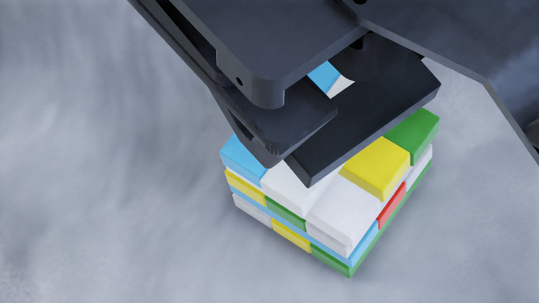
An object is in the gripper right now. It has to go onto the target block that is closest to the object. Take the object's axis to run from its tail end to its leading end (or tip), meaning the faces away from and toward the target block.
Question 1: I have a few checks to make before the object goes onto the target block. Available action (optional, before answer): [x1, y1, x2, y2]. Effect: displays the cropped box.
[220, 40, 450, 270]
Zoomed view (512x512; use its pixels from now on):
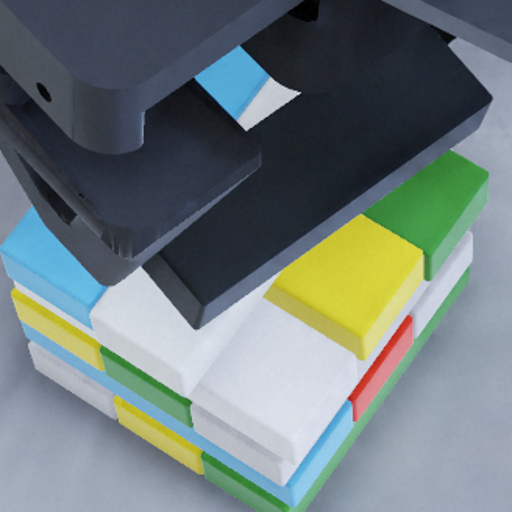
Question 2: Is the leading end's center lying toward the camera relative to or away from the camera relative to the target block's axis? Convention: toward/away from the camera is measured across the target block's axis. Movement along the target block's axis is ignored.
away
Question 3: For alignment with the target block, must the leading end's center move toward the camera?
yes
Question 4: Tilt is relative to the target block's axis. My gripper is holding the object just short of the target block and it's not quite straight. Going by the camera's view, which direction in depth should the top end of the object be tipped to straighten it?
Away from the camera
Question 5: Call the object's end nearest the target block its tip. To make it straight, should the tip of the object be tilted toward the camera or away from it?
The tip should be tilted 2° toward the camera.
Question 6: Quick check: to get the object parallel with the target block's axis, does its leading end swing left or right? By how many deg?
right, 11 degrees
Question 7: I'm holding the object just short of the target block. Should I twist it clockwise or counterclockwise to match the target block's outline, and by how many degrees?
Counterclockwise, 16 degrees.
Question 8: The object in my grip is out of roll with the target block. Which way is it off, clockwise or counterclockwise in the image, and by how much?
Clockwise, by 16°.
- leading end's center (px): (302, 184)
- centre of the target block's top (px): (349, 267)
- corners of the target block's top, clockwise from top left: (335, 195), (427, 250), (362, 340), (270, 284)
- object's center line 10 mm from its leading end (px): (313, 154)
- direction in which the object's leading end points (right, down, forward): [-0.09, 0.38, 0.92]
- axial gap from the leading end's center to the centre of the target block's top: 27.6 mm
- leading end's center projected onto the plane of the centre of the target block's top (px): (310, 265)
